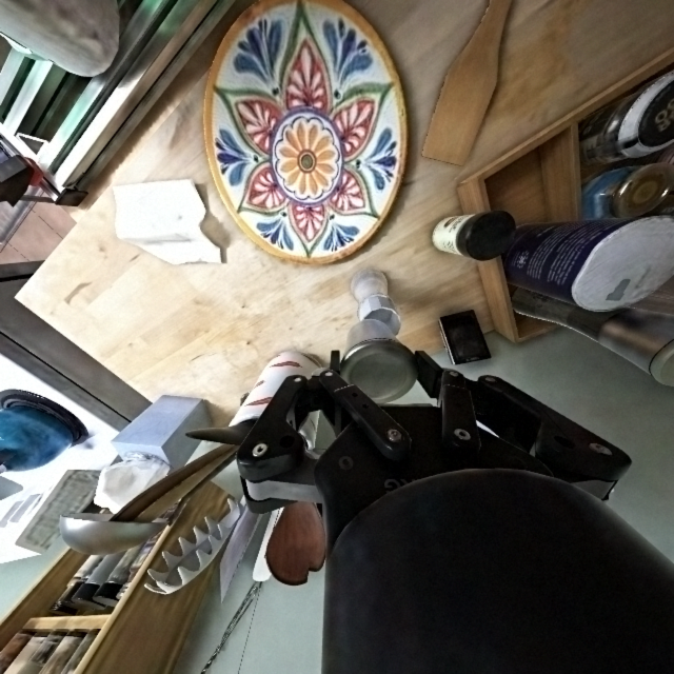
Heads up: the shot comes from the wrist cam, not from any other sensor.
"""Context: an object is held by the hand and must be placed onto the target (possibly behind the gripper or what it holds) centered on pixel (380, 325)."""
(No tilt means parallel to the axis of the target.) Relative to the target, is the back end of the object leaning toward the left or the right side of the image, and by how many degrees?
Toward the right side, 2 degrees

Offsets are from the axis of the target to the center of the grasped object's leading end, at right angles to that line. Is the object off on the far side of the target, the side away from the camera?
Yes

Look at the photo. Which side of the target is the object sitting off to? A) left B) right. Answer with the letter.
A

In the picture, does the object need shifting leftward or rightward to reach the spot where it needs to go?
It needs shifting rightward.
